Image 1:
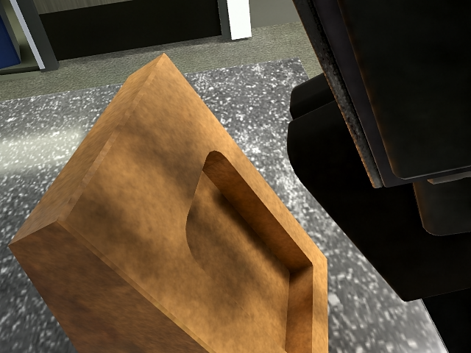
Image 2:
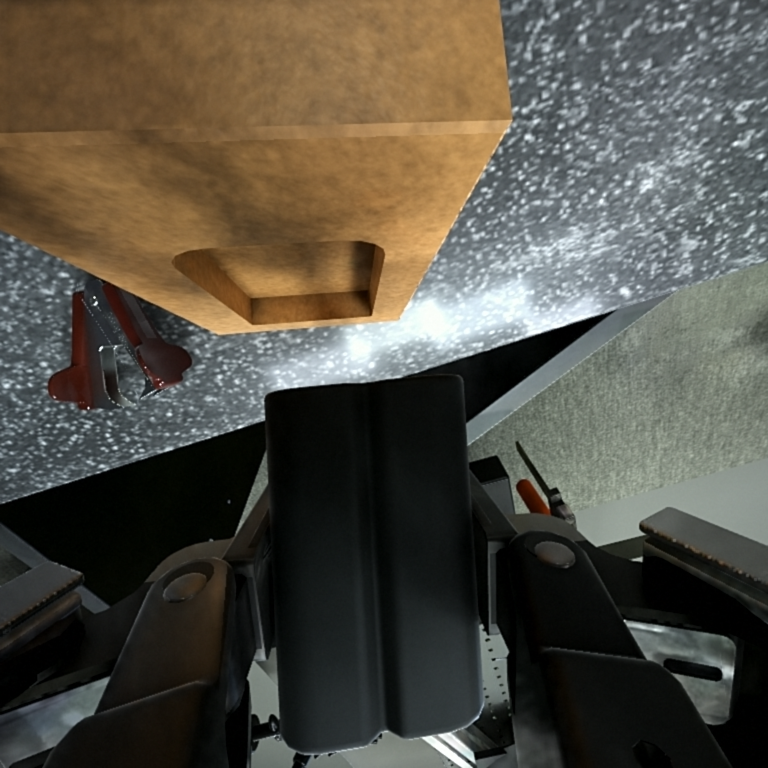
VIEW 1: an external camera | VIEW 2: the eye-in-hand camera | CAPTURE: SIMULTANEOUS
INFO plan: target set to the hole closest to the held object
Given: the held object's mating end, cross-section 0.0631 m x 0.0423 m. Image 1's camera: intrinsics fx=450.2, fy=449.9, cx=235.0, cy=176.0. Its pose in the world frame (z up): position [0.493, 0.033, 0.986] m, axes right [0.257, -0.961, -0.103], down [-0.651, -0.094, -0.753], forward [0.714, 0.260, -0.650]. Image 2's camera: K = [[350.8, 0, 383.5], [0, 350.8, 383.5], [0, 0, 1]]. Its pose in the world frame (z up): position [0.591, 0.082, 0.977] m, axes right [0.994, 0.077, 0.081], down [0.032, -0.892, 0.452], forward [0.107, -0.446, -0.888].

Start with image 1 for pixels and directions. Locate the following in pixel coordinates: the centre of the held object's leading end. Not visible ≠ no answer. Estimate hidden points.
(345, 190)
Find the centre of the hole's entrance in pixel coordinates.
(261, 256)
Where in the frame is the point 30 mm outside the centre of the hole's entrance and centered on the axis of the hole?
(352, 225)
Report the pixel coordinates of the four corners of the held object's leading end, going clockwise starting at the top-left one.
(289, 80), (386, 207), (402, 304), (281, 164)
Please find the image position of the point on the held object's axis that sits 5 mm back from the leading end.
(360, 183)
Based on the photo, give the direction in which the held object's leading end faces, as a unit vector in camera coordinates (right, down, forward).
[-0.77, 0.41, 0.48]
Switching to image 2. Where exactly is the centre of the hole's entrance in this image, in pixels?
(299, 295)
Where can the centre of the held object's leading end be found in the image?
(363, 392)
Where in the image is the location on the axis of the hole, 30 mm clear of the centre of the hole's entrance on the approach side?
(309, 402)
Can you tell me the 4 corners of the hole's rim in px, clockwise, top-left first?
(151, 251), (389, 237), (371, 316), (252, 325)
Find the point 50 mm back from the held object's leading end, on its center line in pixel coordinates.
(381, 579)
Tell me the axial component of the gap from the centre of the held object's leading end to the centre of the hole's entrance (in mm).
29 mm
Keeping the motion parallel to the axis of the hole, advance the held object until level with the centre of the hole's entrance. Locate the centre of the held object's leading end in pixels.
(354, 291)
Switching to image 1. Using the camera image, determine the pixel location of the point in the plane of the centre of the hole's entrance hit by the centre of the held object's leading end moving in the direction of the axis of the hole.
(265, 221)
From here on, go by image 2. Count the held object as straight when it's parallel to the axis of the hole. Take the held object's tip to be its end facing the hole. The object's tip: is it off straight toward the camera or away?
Away, by 3.6°.
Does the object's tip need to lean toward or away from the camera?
It needs to lean toward the camera.
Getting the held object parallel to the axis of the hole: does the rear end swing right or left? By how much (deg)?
right, 0.3 degrees
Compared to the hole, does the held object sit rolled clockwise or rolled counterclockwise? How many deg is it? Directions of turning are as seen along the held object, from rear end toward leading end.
counterclockwise, 0.9 degrees
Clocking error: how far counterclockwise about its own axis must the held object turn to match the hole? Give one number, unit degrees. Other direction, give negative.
-0.9
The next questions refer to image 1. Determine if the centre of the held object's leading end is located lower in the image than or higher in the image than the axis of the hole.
higher
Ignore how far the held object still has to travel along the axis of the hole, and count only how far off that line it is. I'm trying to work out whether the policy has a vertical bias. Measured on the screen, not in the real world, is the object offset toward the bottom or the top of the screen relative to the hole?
Top
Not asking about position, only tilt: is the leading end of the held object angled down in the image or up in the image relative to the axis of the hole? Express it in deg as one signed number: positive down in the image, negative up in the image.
2.7
